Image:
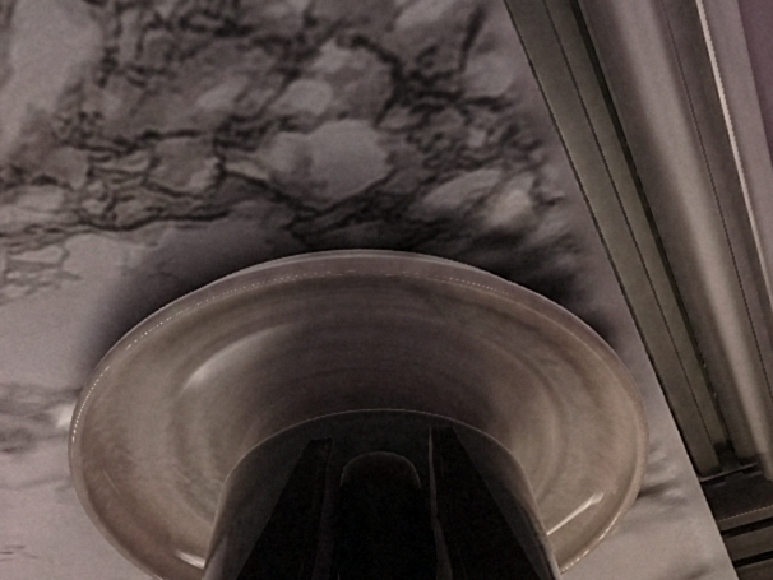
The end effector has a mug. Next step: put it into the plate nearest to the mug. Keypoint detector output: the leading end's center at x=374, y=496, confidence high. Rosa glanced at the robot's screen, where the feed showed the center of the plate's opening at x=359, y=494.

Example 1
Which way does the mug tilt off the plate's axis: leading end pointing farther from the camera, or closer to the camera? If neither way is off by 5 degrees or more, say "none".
none
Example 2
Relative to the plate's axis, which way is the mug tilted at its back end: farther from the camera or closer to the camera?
Farther
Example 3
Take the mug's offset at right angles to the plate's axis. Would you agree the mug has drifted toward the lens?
Yes
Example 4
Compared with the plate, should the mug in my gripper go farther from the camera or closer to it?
It should go farther from the camera.
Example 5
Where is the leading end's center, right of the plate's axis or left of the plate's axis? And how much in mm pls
Right, 5 mm
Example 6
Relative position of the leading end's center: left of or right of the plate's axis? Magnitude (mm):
Right, 5 mm
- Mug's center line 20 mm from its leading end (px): x=378, y=568
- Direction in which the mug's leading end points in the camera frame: [-0.02, -0.56, 0.83]
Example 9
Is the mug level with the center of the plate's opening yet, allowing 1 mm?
No
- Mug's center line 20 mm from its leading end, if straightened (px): x=377, y=566
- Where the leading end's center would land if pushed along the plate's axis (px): x=373, y=467
